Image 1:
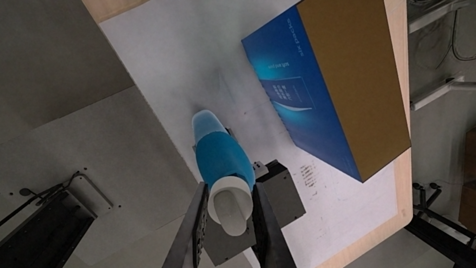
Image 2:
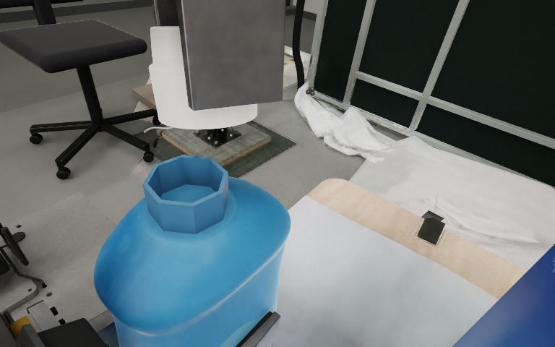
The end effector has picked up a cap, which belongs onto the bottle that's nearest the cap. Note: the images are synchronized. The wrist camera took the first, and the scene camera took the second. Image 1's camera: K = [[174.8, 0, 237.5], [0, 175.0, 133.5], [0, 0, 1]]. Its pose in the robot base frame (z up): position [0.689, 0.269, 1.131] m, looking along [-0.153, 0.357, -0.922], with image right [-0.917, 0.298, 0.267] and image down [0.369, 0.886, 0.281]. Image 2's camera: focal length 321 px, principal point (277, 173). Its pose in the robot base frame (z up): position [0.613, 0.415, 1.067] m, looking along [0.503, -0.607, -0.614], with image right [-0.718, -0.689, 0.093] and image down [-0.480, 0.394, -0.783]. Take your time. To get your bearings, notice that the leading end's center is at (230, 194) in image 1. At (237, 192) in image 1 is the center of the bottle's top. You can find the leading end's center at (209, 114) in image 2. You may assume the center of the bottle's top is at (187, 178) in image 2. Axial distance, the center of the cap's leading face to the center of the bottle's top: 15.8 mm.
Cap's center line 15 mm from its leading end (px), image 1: (230, 206)
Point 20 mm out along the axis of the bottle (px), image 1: (243, 207)
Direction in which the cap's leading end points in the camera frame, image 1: [-0.04, -0.27, 0.96]
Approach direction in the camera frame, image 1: [-0.27, -0.28, 0.92]
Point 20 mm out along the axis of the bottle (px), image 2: (181, 123)
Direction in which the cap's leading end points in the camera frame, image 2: [0.00, 0.90, 0.43]
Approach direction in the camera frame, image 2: [-0.09, 0.78, 0.61]
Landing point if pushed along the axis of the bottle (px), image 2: (210, 154)
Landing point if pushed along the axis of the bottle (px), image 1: (226, 183)
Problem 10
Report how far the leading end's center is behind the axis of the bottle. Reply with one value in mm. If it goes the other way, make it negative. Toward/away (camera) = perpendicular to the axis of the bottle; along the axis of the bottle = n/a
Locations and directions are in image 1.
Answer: -13.9
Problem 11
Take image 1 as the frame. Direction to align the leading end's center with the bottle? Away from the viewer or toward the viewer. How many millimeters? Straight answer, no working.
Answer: 13.9 mm away
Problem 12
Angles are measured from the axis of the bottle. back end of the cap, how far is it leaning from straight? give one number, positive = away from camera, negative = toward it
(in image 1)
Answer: -6°
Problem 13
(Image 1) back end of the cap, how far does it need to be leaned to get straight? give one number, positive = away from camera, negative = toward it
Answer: +6°
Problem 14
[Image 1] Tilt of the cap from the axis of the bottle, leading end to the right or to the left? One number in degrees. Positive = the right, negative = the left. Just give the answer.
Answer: 12
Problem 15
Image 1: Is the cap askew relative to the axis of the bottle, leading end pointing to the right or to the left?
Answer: Right
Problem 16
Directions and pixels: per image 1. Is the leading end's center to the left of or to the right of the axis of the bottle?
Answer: Left
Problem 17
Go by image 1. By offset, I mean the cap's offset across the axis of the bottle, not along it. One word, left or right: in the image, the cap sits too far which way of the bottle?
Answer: left
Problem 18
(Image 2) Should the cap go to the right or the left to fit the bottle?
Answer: It should go to the left.
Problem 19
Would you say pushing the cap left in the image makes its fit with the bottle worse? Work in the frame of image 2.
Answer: No
